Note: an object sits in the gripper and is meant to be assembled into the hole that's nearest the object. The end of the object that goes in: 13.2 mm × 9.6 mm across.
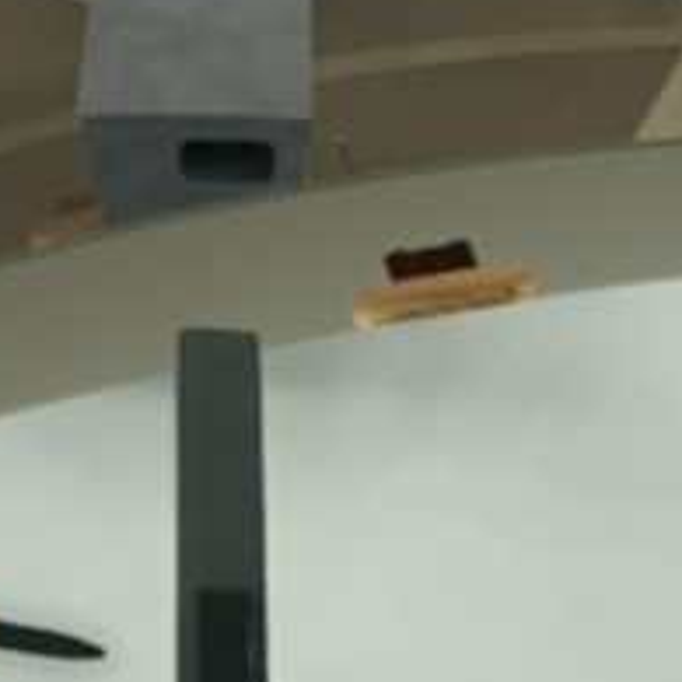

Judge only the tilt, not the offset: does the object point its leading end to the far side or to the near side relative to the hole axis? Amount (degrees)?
Far side, 5°
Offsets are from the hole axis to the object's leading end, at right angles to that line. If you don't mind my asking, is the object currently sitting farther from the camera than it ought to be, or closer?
closer
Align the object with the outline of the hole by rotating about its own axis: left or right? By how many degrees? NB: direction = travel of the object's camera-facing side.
Left, 7°
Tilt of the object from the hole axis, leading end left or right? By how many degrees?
Left, 3°
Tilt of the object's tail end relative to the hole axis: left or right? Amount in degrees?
Right, 3°
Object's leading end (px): [216, 338]
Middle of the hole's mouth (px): [226, 162]
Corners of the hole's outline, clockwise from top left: [176, 139], [275, 142], [274, 183], [180, 181]
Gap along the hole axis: 41.8 mm
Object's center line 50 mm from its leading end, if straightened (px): [201, 645]
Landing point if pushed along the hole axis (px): [226, 131]
